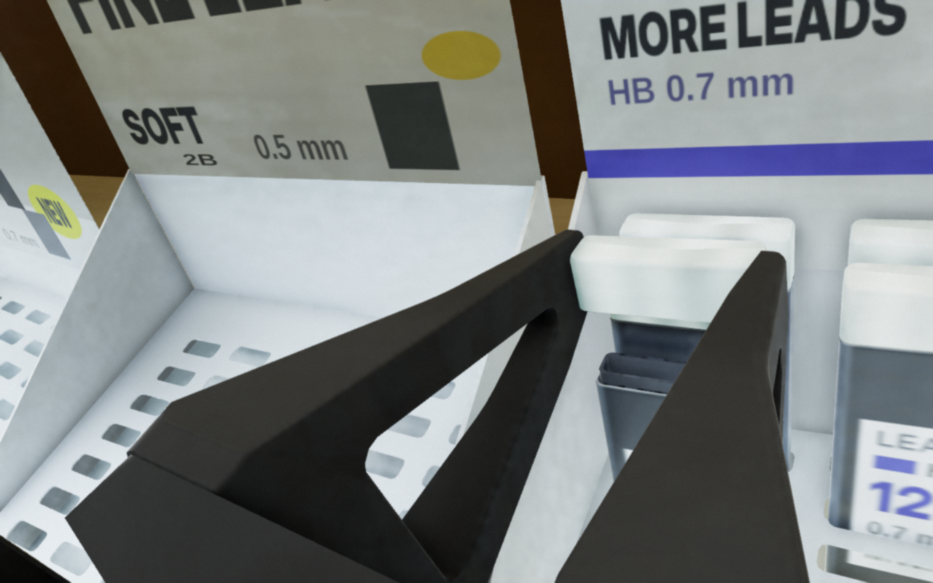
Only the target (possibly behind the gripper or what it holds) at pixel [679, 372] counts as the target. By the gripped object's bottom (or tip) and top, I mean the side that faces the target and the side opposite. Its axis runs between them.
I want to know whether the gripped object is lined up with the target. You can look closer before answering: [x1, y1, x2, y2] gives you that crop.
[550, 190, 880, 520]
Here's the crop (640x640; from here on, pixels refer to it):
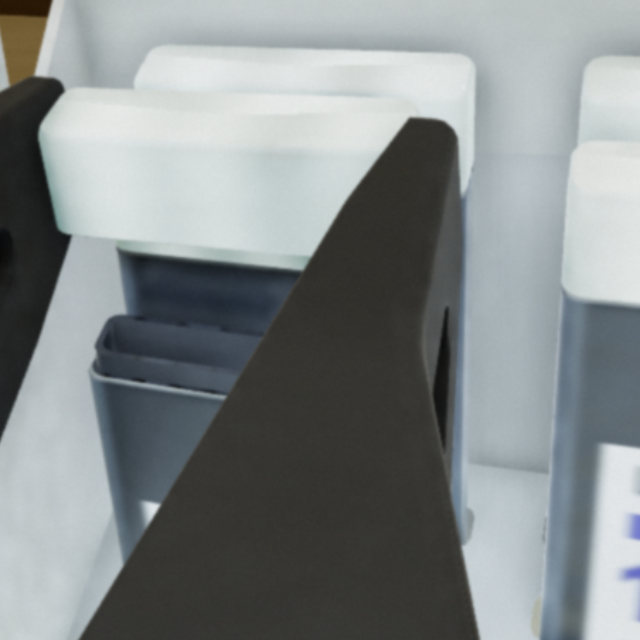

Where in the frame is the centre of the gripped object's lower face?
x=232, y=222

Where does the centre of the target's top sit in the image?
x=250, y=353

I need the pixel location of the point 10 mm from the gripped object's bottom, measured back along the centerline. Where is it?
x=221, y=133

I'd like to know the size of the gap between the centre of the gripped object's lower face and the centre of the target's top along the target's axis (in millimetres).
15.9 mm

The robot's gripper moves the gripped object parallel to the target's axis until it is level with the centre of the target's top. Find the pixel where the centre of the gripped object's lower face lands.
x=244, y=352

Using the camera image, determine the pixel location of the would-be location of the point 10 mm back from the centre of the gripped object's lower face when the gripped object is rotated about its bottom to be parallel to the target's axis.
x=224, y=131

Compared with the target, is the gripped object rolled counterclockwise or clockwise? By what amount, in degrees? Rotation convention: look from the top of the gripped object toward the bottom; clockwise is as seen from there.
Counterclockwise, 1°

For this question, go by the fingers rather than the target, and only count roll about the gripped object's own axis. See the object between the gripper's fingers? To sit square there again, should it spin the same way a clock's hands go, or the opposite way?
It should spin the same way as a clock's hands, by 6°.

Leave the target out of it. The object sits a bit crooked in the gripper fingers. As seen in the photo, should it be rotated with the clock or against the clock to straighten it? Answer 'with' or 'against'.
with

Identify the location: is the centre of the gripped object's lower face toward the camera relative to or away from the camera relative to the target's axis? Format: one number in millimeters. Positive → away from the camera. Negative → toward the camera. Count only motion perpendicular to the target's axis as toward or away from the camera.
0.1

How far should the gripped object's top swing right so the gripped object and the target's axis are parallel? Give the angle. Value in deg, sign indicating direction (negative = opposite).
2

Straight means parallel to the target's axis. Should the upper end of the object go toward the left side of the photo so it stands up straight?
No

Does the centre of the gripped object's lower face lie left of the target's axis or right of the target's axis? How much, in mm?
Left, 0.6 mm

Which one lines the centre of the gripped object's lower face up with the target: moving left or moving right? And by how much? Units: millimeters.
Right, 0.6 mm

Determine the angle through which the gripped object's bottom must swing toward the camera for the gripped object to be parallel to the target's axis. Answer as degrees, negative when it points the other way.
1
